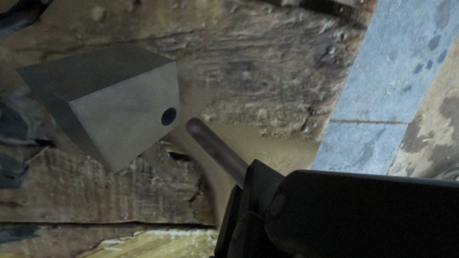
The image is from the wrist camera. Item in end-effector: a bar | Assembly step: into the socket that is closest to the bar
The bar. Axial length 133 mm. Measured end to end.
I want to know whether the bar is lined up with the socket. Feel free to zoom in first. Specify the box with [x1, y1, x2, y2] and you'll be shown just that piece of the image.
[140, 60, 260, 180]
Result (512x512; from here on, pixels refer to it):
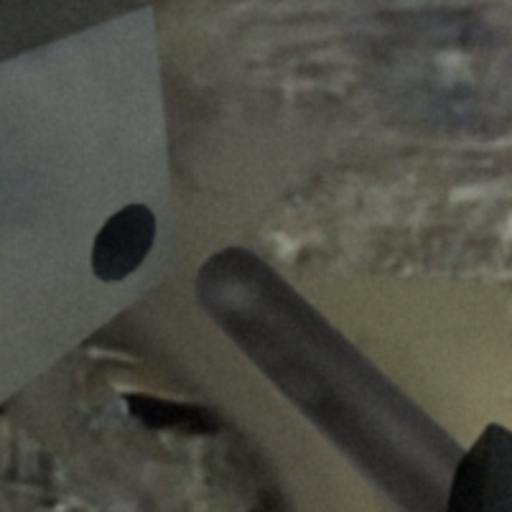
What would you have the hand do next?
Swing the bar's back end 14° up in the image and 6° away from the camera, pivoting on its leading end. Move the bar 3.1 mm down in the image and 0.7 mm towards the camera. Then slide it straight in.
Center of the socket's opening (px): x=125, y=243
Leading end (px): x=213, y=267
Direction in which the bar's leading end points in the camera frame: [-0.70, -0.59, 0.39]
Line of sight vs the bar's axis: 56°
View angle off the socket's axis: 54°
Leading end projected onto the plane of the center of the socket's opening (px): x=136, y=227
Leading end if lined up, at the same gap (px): x=201, y=283
